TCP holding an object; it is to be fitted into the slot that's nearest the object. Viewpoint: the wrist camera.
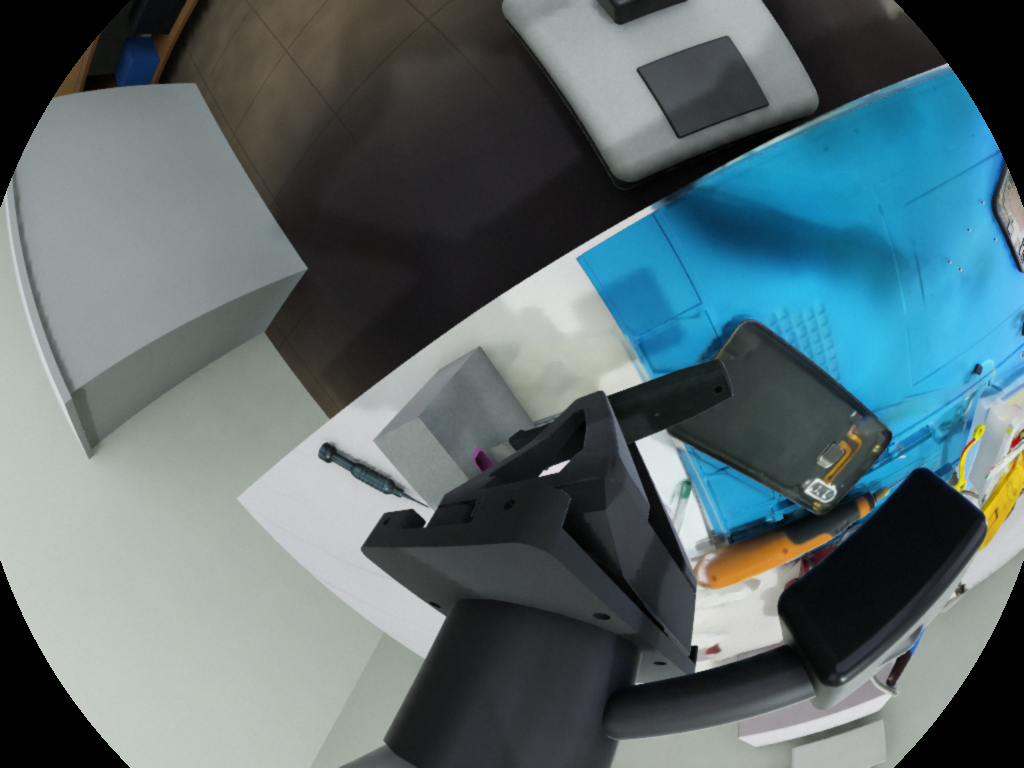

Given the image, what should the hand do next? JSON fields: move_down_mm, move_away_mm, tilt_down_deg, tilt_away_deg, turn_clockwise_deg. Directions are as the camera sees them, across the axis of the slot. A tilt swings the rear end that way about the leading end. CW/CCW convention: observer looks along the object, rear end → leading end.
{"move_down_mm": 4.8, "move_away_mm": -4.4, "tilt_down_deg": -1, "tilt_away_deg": 1, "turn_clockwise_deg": 10}
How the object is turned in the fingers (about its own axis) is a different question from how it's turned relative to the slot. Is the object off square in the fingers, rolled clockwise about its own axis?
no
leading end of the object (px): (498, 462)
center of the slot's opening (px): (492, 474)
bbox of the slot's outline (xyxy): [474, 448, 510, 498]
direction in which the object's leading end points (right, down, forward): [-0.79, 0.37, 0.49]
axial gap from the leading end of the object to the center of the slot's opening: 2 mm
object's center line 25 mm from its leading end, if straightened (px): (537, 448)
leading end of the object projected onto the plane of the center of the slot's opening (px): (494, 464)
